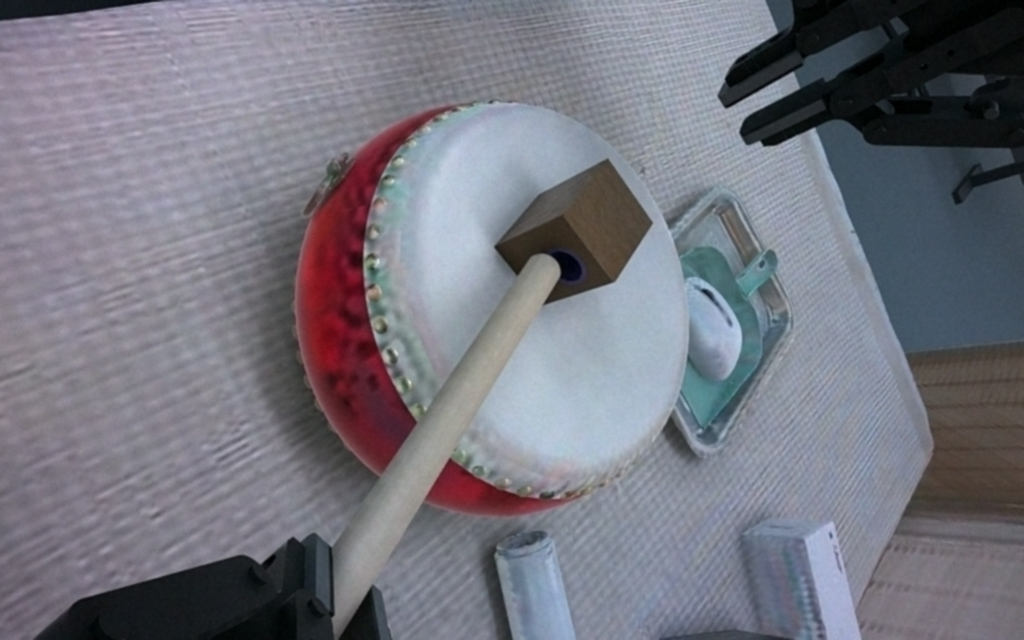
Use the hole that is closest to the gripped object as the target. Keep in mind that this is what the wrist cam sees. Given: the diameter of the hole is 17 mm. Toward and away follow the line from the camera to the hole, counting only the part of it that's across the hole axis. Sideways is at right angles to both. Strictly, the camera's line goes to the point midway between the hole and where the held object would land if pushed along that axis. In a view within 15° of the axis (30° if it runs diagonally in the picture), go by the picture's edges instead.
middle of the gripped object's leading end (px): x=545, y=266
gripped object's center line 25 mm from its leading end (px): x=523, y=300
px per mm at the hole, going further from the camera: 1.5
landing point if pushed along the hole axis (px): x=550, y=259

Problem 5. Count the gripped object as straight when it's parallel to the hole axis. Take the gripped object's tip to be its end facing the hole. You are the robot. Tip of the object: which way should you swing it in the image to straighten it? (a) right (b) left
a

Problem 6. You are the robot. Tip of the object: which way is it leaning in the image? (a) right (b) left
b
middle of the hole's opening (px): x=564, y=266
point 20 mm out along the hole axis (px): x=544, y=294
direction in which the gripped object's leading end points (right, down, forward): [0.41, -0.63, 0.66]

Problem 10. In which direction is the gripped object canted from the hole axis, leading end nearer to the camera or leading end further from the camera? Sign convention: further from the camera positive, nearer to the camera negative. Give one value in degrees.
7

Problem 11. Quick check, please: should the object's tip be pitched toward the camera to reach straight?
Yes
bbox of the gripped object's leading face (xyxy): [530, 252, 561, 279]
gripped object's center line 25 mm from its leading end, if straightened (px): x=518, y=301
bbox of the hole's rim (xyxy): [548, 251, 582, 281]
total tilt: 8°
